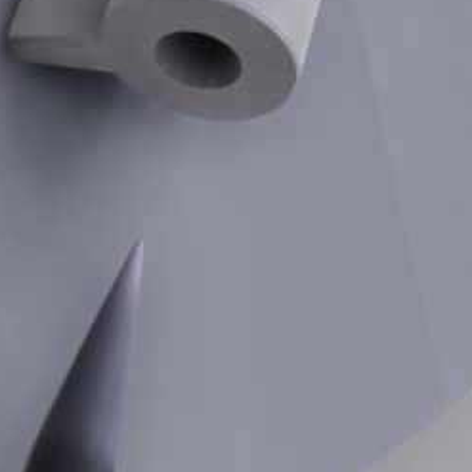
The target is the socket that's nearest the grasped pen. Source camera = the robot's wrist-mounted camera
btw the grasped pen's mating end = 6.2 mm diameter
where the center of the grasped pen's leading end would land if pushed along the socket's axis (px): (191, 71)
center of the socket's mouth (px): (197, 60)
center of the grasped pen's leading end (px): (139, 242)
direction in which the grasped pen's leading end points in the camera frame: [0.27, -0.91, 0.32]
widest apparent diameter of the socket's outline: 90 px
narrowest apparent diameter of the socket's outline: 54 px
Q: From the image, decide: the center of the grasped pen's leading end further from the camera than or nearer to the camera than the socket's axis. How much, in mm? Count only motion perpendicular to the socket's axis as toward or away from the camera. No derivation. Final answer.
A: 2 mm further
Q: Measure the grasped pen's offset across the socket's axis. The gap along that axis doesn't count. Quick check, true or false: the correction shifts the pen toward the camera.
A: True
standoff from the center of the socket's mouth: 22 mm
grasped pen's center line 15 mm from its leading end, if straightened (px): (101, 369)
